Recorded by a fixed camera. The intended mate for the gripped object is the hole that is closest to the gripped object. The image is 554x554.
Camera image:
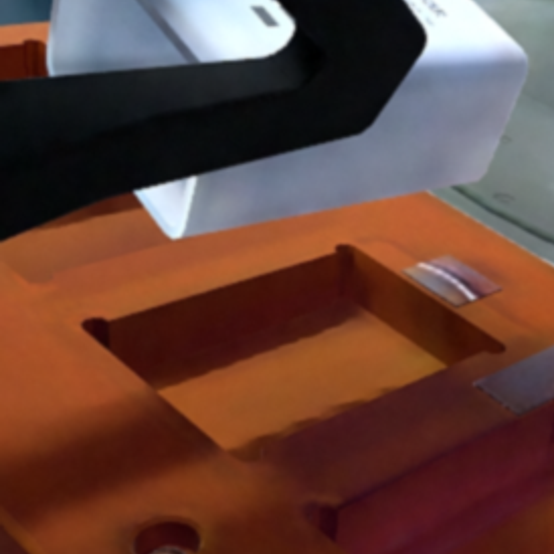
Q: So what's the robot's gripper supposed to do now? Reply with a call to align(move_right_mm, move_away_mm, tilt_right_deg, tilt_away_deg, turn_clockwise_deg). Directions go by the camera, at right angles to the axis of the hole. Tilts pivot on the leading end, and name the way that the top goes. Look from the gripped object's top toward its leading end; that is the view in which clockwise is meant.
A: align(4.8, -1.8, -10, 11, -4)
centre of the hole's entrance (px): (303, 336)
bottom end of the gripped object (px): (278, 136)
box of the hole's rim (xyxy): [73, 241, 511, 466]
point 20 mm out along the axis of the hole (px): (311, 214)
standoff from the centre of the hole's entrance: 3.03 cm
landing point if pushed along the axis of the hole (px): (269, 327)
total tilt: 14.9 deg
